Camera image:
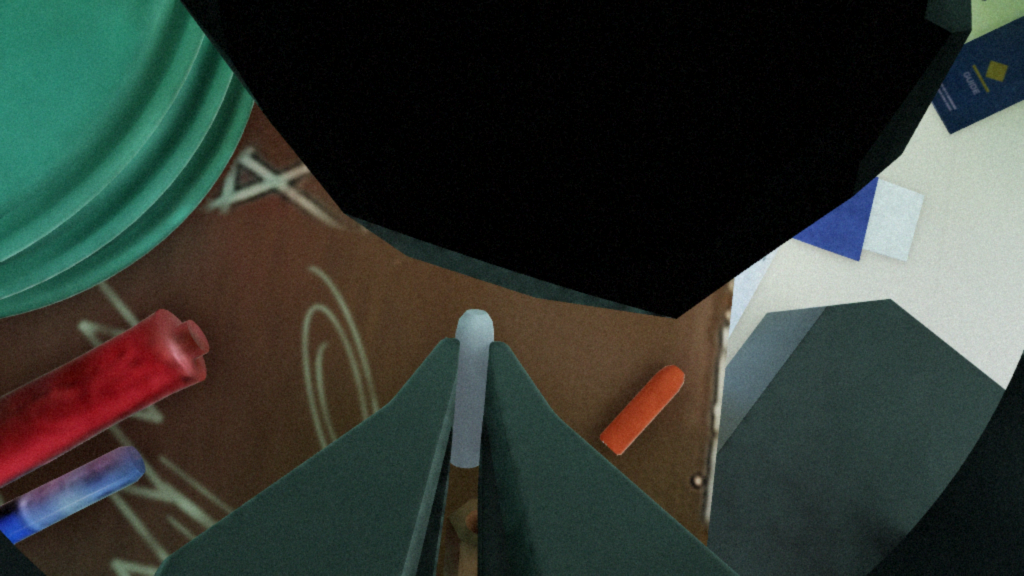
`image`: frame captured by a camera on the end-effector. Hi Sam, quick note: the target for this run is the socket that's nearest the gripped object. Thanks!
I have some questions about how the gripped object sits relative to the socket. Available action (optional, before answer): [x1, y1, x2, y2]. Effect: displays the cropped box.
[320, 226, 670, 576]
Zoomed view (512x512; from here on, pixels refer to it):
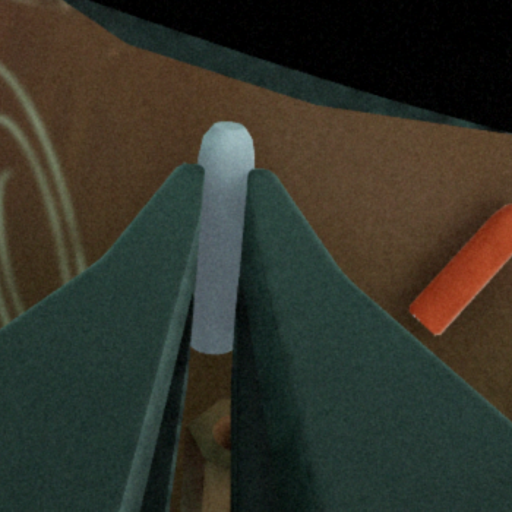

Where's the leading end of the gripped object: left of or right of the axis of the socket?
Left

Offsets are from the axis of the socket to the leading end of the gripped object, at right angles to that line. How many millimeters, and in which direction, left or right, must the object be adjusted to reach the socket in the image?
5 mm, right

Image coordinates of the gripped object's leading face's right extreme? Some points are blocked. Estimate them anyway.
(239, 345)

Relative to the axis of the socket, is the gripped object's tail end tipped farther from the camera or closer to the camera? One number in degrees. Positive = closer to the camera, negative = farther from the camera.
-7

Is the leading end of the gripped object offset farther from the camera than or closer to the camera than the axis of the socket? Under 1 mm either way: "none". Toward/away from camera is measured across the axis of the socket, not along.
Farther

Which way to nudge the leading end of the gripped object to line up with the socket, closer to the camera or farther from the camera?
Closer

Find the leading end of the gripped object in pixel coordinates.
(212, 343)

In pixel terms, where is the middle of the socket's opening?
(243, 432)

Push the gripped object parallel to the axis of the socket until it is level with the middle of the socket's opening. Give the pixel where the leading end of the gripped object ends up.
(208, 399)

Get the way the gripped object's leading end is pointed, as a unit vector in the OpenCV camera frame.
[-0.08, 0.97, 0.24]

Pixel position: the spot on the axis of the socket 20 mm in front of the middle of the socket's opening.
(256, 290)
